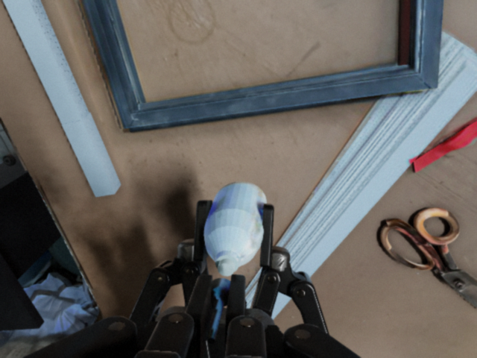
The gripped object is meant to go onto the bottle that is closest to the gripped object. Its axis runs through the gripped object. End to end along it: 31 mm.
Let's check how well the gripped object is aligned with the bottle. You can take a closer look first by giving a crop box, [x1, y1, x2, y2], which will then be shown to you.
[140, 188, 310, 358]
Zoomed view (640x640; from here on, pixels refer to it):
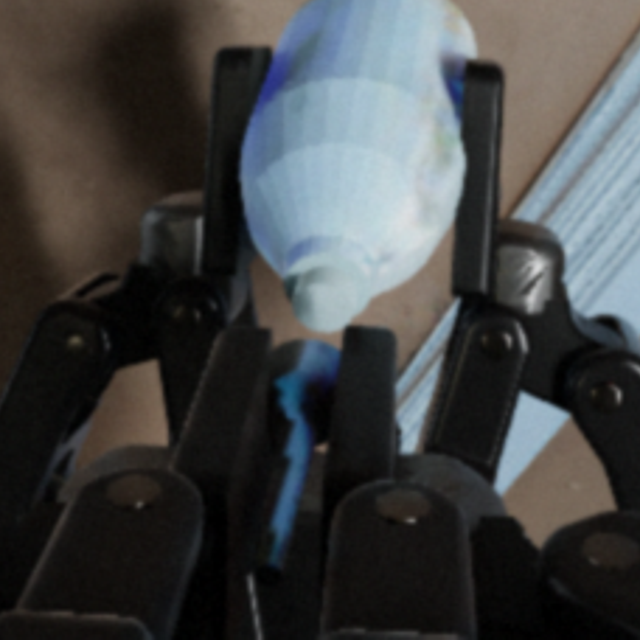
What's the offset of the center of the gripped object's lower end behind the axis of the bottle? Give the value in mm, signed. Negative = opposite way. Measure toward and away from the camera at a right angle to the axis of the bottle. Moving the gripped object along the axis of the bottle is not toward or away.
-4
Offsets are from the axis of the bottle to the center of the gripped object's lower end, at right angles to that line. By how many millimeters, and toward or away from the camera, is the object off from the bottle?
4 mm toward the camera.
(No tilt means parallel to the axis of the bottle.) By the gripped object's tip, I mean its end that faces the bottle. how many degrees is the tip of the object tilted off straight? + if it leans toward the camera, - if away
-8°
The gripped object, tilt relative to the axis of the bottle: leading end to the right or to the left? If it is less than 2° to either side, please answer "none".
none
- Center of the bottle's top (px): [322, 308]
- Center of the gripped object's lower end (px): [307, 381]
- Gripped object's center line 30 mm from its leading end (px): [269, 561]
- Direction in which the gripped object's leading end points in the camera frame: [0.09, -0.32, 0.94]
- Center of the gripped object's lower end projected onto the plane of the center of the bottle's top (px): [328, 285]
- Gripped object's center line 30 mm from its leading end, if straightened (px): [262, 588]
